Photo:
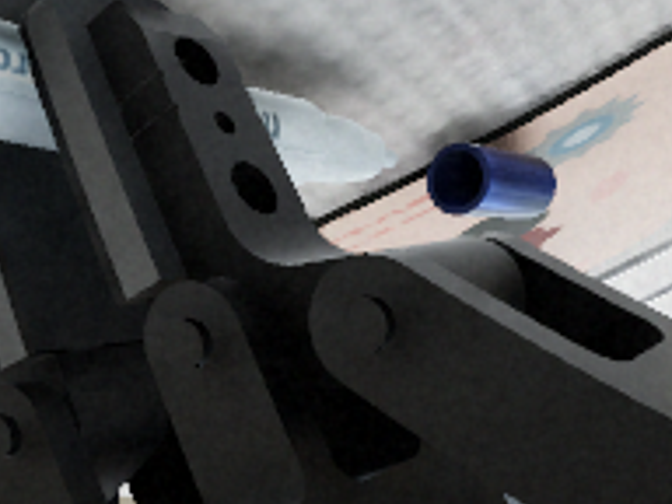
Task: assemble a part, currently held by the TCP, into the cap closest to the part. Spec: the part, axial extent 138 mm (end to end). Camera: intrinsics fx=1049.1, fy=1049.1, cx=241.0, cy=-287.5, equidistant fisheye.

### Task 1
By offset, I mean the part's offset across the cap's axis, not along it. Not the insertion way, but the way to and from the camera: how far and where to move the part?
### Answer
5.6 mm farther from the camera

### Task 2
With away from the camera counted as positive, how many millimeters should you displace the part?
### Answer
5.6 mm
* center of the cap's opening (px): (457, 178)
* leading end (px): (390, 159)
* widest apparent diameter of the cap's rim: 58 px
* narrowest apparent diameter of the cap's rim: 50 px
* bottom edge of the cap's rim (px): (452, 207)
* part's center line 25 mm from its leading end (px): (299, 144)
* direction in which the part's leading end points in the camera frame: [0.66, 0.41, 0.63]
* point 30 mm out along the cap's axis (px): (369, 167)
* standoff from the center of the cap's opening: 32.2 mm
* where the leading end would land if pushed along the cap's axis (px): (483, 171)
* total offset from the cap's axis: 6.0 mm
